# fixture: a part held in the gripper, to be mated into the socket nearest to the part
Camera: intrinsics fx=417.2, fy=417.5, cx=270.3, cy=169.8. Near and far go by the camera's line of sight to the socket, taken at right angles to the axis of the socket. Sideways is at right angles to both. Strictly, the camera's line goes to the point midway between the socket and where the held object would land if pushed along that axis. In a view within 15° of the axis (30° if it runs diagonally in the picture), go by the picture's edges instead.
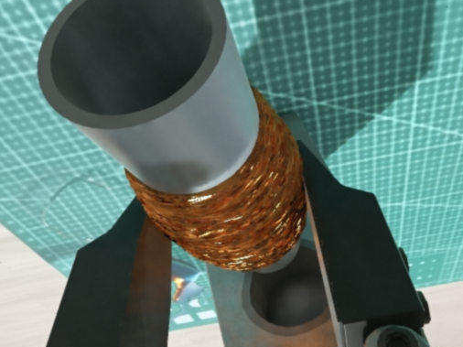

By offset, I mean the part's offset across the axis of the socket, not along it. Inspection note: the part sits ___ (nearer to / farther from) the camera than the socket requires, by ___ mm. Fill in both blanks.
Farther from, 17 mm
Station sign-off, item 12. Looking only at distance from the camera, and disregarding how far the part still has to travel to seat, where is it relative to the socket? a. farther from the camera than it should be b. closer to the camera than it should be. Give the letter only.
a
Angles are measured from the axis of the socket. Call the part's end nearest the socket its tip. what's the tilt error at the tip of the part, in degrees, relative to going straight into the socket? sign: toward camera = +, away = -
-19.2°
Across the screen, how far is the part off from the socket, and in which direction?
1 mm to the left
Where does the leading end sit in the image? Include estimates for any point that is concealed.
(266,238)
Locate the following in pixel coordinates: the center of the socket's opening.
(290,284)
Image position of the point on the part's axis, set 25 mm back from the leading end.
(253,219)
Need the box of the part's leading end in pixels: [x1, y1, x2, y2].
[232, 205, 300, 273]
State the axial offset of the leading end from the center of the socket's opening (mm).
6
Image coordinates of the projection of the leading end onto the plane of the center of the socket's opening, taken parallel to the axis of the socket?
(269,246)
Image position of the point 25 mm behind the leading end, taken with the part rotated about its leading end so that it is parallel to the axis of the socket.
(246,196)
